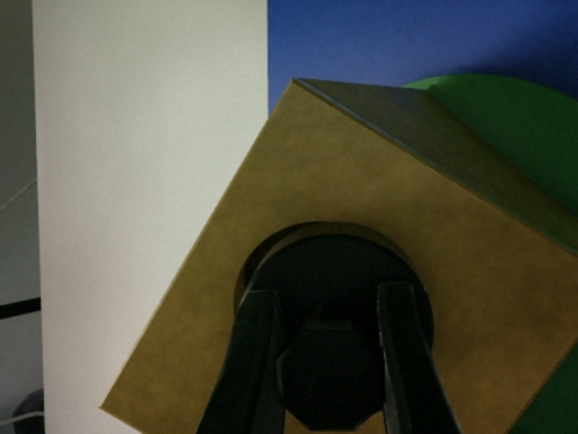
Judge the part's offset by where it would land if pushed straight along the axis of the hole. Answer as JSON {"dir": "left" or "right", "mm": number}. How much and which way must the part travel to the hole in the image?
{"dir": "left", "mm": 4.0}
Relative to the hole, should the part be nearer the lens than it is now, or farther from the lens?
Farther
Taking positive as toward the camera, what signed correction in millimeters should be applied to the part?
-1.4 mm
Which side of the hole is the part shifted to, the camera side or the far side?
The camera side, 1.4 mm.
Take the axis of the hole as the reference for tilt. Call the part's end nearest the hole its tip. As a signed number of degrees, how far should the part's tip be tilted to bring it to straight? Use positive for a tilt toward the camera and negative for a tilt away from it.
+2°
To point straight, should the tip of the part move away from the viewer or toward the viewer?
toward
